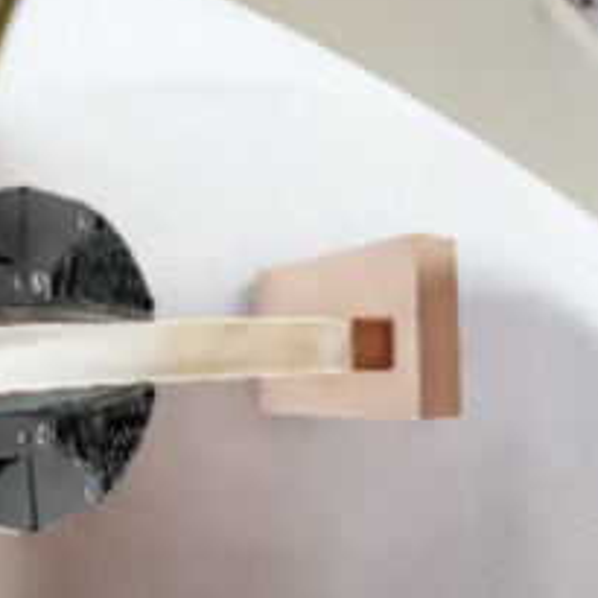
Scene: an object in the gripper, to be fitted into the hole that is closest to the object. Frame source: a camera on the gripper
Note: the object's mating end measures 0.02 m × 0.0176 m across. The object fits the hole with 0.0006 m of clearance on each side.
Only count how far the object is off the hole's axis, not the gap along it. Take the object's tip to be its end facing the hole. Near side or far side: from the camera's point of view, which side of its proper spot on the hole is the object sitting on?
Far side
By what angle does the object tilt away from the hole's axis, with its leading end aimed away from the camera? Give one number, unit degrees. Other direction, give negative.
-12
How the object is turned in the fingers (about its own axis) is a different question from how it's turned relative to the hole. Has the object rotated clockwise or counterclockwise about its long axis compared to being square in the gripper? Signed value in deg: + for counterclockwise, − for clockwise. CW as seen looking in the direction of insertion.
-5
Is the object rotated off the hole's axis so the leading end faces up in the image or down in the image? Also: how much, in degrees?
up, 1°
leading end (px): (333,344)
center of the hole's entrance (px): (371,343)
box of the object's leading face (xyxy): [319, 318, 347, 372]
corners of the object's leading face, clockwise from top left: (321,318), (347,321), (346,372), (319,366)
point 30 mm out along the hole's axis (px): (300,342)
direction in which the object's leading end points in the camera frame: [0.86, -0.06, 0.51]
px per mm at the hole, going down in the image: 2.9
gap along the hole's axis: 4.8 mm
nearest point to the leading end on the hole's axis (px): (361,343)
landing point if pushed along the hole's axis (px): (343,344)
